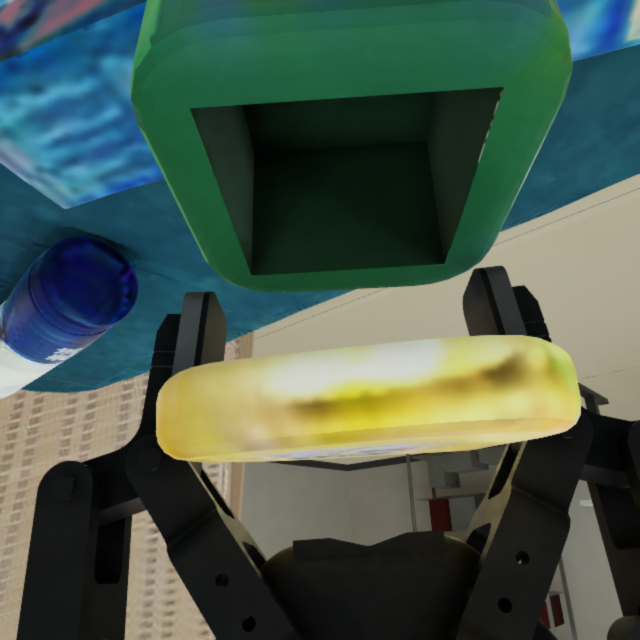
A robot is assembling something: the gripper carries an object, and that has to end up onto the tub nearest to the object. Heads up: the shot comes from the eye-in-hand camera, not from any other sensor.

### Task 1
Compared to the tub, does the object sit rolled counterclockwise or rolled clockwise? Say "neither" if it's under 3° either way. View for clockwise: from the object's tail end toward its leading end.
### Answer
neither
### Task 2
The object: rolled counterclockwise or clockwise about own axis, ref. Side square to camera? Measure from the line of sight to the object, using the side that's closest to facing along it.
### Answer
clockwise
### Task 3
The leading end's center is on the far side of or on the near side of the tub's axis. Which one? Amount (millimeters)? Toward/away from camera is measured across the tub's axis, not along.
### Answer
27.4 mm to the far side
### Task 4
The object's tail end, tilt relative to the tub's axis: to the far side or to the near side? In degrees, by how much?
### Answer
7° to the far side
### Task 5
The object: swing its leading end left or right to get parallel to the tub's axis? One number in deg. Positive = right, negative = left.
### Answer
0
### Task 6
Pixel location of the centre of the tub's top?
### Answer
(348, 211)
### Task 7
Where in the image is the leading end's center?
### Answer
(354, 383)
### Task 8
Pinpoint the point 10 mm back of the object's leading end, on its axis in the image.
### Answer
(357, 427)
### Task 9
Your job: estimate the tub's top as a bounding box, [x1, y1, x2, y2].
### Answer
[112, 34, 593, 298]
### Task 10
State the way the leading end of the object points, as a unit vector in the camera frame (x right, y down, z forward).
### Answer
[-0.05, -0.96, 0.28]
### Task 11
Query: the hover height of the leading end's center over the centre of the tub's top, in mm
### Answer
27.9
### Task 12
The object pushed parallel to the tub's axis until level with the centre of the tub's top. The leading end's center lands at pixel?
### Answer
(348, 274)
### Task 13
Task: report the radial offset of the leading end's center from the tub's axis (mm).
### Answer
27.4
